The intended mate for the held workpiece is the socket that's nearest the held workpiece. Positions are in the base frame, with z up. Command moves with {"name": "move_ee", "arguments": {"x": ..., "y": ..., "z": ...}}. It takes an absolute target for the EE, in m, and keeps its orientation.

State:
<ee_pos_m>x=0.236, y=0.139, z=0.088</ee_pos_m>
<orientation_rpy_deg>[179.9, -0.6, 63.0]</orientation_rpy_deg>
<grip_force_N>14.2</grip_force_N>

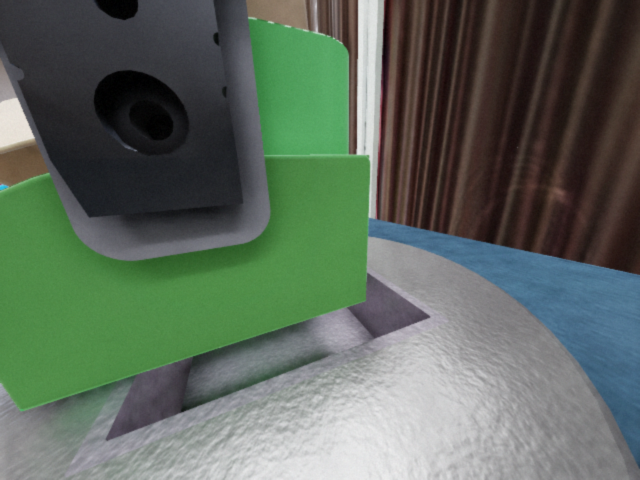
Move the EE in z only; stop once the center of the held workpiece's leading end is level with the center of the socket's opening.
{"name": "move_ee", "arguments": {"x": 0.236, "y": 0.139, "z": 0.085}}
